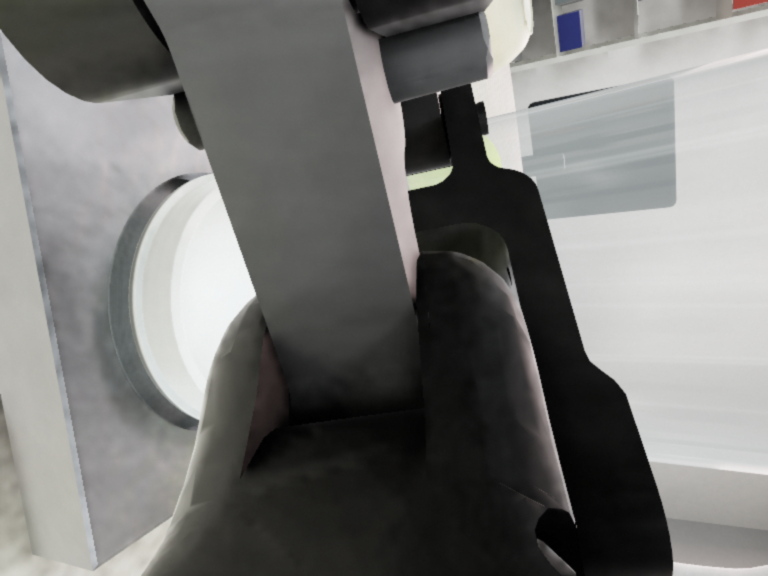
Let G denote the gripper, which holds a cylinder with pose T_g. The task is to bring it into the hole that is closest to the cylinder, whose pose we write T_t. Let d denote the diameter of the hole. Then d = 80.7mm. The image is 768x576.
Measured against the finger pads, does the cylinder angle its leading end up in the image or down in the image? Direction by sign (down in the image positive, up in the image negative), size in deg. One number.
0
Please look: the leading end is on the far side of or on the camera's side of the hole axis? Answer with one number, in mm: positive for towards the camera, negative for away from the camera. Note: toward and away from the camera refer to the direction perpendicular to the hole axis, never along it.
-1
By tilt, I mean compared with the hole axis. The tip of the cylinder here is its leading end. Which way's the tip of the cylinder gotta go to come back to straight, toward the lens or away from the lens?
Toward
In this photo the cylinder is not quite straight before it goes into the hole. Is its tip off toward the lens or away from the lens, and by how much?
Away from the lens, 4°
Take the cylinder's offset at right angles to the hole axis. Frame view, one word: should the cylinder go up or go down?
down
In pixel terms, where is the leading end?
[239, 298]
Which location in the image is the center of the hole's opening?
[222, 300]
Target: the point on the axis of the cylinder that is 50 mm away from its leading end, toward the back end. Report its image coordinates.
[377, 294]
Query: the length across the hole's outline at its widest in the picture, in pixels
259 px
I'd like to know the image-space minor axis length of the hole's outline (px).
187 px
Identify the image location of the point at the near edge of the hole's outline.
[107, 306]
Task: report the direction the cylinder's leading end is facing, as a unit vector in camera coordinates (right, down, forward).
[-0.87, 0.03, 0.49]
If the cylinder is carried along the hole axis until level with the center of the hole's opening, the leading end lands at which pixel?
[223, 298]
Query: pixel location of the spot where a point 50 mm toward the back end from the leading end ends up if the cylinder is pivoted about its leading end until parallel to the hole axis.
[382, 290]
